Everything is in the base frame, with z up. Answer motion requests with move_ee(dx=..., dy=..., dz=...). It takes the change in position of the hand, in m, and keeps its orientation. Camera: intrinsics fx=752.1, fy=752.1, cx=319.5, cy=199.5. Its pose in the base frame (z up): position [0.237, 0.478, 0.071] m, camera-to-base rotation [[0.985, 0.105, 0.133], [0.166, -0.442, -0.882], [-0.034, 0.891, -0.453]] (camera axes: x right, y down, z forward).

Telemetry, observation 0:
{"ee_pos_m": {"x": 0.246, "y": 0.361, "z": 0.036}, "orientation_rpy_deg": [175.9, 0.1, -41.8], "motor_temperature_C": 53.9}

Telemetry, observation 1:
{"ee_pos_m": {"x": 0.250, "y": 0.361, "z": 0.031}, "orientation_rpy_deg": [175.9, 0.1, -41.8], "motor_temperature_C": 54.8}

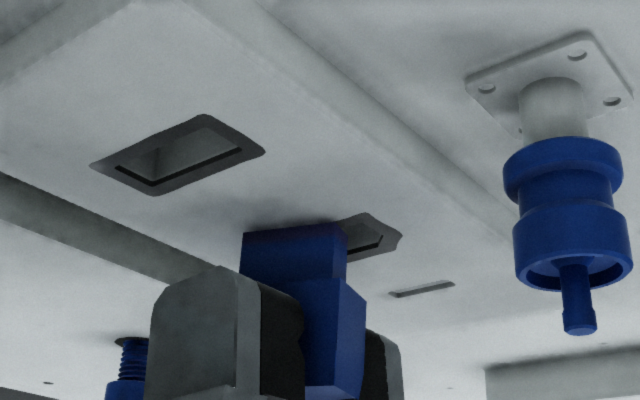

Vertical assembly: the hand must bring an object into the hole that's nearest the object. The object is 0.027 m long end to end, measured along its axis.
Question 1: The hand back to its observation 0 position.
move_ee(dx=-0.004, dy=0.000, dz=0.005)
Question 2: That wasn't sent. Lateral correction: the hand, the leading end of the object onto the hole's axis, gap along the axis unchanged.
move_ee(dx=0.007, dy=-0.003, dz=0.000)
